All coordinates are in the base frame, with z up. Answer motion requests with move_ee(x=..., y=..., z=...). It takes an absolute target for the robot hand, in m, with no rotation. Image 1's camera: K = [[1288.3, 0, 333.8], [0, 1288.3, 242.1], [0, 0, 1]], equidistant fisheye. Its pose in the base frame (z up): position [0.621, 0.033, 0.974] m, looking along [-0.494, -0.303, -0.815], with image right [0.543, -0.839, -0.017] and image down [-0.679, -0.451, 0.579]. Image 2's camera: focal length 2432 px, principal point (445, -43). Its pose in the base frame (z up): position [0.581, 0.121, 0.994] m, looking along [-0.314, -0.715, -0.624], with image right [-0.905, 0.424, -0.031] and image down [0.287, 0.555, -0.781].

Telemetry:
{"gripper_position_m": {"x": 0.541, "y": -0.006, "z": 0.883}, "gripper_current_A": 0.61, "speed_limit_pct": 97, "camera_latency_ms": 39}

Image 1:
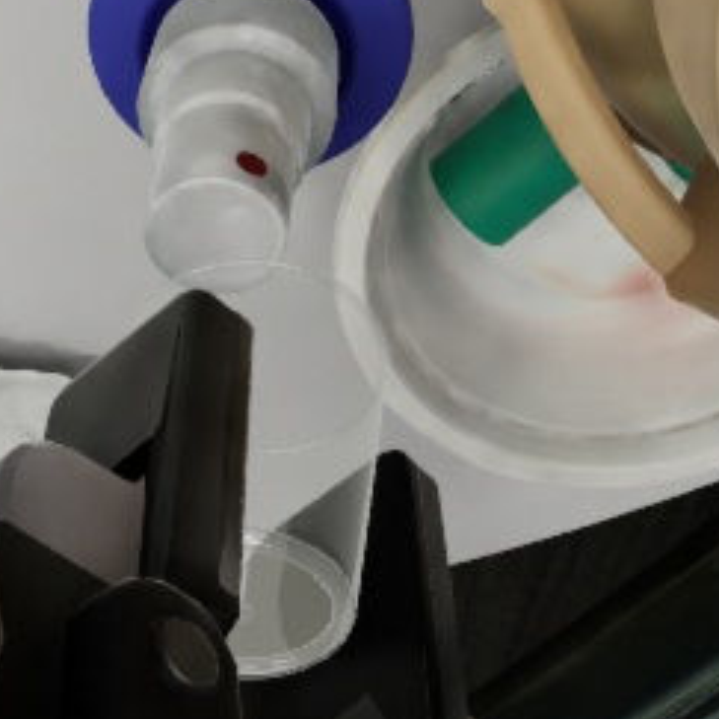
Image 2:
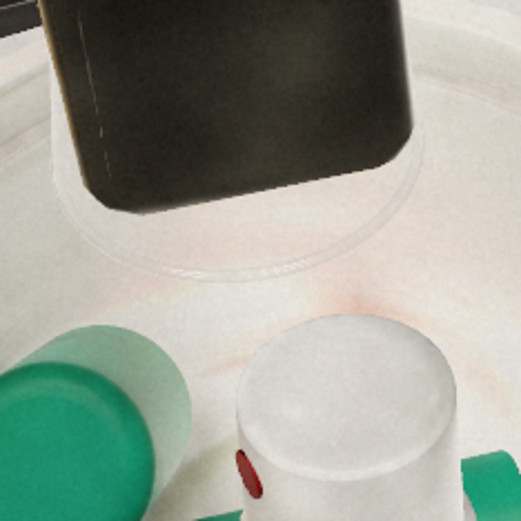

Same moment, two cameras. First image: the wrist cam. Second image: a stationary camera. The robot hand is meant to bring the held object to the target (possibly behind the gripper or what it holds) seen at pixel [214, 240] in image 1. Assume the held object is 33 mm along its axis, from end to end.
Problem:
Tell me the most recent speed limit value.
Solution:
97%
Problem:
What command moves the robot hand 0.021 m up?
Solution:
move_ee(x=0.541, y=-0.006, z=0.904)
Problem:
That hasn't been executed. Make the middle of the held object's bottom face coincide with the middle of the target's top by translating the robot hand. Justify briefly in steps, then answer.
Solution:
Now at {"x": 0.541, "y": -0.006, "z": 0.883}
Move by {"x": -0.005, "y": 0.005, "z": -0.024}
x: 0.541 - 0.005 = 0.536
y: -0.006 + 0.005 = -0.001
z: 0.883 - 0.024 = 0.859
Answer: move_ee(x=0.536, y=-0.001, z=0.859)
